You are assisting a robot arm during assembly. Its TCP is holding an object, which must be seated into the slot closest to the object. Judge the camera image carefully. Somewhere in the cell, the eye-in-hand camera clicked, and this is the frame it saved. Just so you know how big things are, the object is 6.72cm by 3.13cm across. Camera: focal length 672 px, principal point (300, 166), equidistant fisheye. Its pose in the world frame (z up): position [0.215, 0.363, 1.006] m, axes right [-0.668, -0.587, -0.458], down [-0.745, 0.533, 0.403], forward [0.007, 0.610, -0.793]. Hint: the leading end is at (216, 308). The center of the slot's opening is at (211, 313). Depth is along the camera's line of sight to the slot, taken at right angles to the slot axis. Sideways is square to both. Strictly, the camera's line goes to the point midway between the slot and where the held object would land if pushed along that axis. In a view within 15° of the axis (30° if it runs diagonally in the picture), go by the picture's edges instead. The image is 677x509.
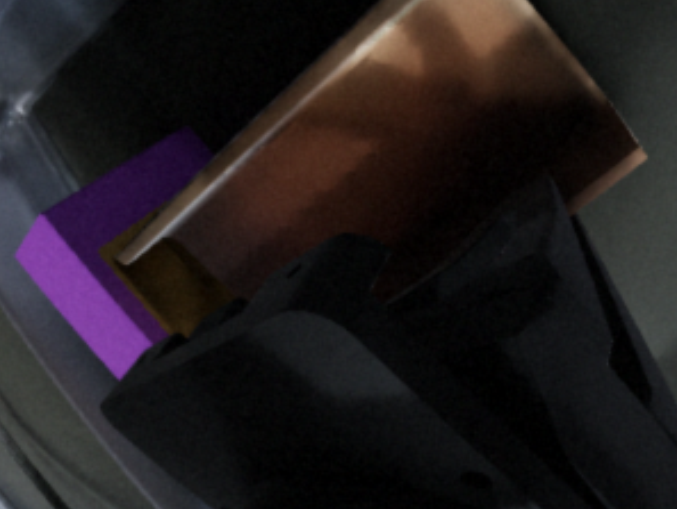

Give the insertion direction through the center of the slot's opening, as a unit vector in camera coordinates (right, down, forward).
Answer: [-0.59, 0.53, 0.61]
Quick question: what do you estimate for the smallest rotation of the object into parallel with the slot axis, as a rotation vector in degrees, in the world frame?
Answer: [-12, 0, 1]
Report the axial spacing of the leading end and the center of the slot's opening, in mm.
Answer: 10.1
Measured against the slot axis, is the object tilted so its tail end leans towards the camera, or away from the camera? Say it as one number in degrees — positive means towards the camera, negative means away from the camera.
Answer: -12
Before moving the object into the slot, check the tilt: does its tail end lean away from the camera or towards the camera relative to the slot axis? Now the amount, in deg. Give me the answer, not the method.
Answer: 12 deg away
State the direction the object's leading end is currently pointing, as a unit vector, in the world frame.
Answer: [0.02, 0.98, 0.21]
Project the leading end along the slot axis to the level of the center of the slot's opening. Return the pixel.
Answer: (200, 320)
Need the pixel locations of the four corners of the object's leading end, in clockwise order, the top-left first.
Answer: (159, 210), (302, 349), (279, 410), (115, 257)
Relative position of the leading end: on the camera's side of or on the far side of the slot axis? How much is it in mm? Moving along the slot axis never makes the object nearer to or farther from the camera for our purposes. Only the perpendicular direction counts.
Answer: 5.2 mm to the camera's side
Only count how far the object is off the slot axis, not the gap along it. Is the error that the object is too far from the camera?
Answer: No
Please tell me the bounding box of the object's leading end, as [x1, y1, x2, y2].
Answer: [115, 210, 302, 410]
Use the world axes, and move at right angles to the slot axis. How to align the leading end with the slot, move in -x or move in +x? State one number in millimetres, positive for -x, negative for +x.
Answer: +0.9
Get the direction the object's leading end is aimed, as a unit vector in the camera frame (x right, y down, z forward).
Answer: [-0.68, 0.59, 0.43]
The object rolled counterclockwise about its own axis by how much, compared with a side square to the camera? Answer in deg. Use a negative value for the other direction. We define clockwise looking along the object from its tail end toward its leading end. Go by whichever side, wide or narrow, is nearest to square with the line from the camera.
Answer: +13
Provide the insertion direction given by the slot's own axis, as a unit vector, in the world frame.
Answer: [0.00, 1.00, 0.00]
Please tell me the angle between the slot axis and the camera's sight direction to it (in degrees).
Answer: 39
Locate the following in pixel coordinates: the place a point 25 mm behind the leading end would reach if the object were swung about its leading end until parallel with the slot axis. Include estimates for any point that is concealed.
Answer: (260, 274)
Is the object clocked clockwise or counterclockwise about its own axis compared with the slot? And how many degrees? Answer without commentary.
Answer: 8 deg counterclockwise
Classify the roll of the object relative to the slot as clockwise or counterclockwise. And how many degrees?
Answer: 8 deg counterclockwise
